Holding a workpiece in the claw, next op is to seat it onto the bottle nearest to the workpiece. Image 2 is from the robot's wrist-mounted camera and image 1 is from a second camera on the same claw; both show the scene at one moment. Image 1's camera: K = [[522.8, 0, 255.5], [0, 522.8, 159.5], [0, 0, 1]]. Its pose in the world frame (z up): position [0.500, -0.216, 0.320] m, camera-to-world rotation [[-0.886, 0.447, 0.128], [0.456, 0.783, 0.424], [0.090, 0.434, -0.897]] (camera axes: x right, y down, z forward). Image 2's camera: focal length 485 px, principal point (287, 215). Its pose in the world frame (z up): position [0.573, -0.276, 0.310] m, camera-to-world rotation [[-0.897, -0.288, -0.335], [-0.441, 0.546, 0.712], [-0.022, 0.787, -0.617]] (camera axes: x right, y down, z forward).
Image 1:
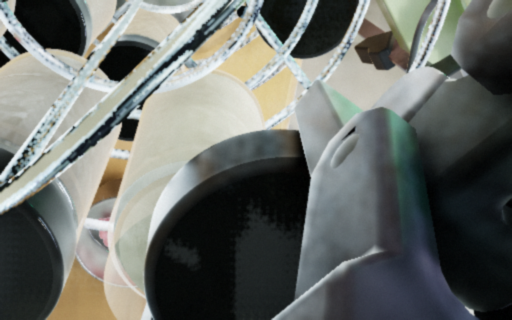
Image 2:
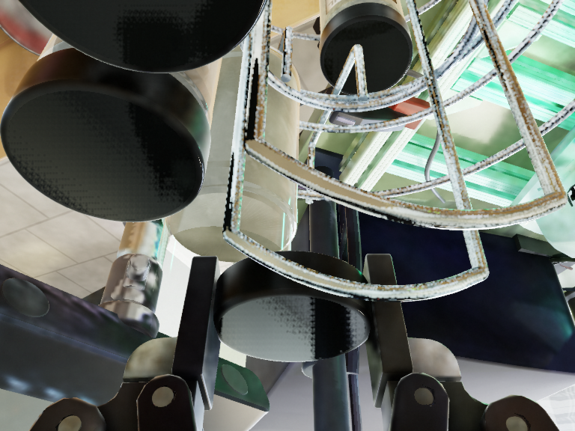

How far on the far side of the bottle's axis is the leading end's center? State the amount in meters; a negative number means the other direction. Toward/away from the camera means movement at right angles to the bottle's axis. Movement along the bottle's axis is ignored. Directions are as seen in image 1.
-0.0146
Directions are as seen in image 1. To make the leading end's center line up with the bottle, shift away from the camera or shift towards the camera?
Away
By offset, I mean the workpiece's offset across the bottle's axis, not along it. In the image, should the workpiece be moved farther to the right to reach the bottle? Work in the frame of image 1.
No
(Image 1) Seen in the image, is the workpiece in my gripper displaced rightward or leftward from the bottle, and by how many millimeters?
Rightward, 14.6 mm
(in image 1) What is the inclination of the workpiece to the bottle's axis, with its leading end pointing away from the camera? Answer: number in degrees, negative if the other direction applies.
1
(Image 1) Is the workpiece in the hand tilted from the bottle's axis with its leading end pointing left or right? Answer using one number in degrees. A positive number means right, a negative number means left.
0
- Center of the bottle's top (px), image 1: (201, 248)
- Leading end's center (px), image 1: (272, 241)
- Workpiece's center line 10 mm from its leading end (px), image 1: (279, 274)
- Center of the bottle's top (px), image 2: (228, 231)
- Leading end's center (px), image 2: (292, 293)
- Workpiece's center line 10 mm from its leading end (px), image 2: (292, 324)
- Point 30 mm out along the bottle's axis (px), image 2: (218, 317)
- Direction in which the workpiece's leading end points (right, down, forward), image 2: [0.01, -0.78, 0.62]
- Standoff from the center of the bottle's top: 0.0207 m
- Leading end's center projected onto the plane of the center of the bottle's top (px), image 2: (293, 236)
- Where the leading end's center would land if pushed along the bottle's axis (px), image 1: (261, 187)
